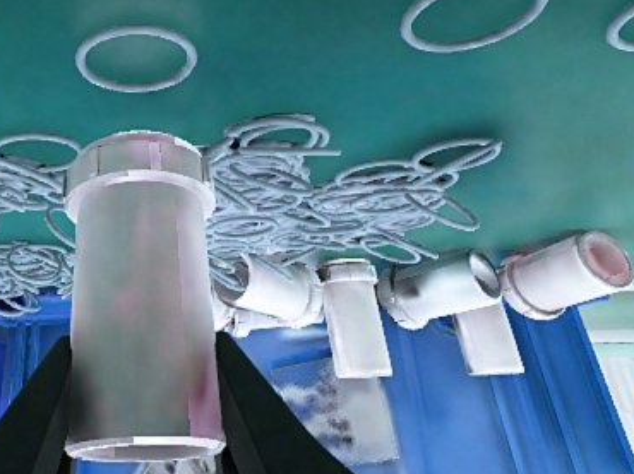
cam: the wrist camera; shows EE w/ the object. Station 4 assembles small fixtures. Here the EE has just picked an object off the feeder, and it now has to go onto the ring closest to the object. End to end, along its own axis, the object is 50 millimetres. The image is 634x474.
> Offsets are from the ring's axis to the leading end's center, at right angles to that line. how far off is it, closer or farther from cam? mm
farther, 15.4 mm

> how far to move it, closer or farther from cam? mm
closer, 15.4 mm

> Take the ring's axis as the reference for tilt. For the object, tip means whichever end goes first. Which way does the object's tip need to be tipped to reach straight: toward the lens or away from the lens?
Toward the lens, by 9°.

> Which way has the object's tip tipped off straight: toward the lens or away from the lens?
Away from the lens, by 9°.

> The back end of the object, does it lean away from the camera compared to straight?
No
